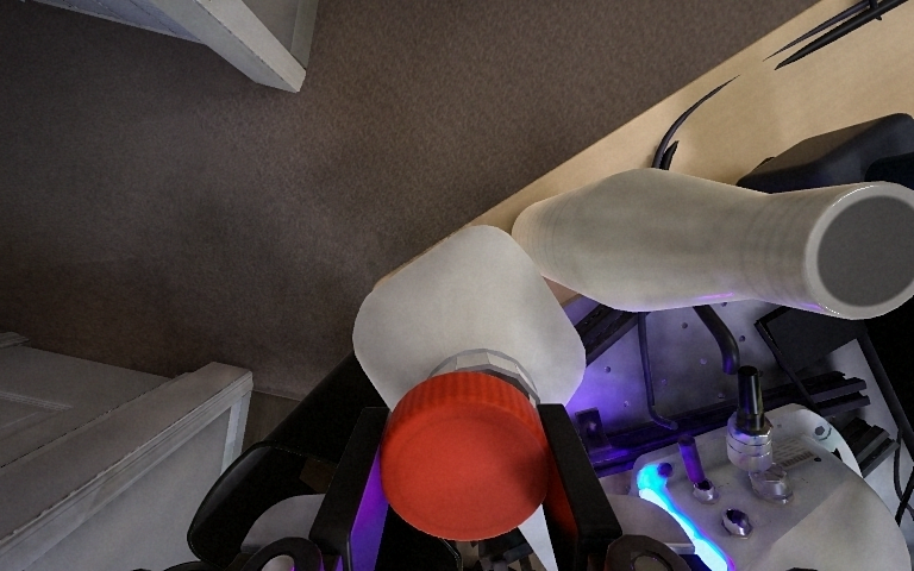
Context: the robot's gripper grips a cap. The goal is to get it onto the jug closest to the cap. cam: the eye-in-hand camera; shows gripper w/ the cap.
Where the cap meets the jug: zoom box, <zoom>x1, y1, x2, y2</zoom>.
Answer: <zoom>330, 290, 610, 570</zoom>
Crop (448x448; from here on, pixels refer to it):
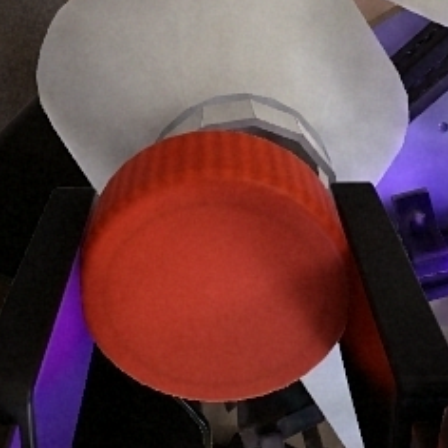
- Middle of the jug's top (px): (243, 213)
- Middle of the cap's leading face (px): (214, 235)
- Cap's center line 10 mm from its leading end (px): (215, 283)
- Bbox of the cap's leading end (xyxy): [93, 126, 337, 333]
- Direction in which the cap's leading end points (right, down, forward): [0.01, -0.27, 0.96]
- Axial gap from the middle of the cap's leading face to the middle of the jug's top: 6 mm
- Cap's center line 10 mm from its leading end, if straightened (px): (217, 275)
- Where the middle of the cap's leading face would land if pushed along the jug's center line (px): (213, 216)

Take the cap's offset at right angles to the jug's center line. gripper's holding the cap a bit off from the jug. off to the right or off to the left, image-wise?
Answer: to the left

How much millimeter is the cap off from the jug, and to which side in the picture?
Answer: 5 mm to the left

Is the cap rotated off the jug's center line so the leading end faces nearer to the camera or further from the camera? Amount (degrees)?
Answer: 7.5° nearer

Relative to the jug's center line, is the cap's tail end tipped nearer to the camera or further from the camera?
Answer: Further
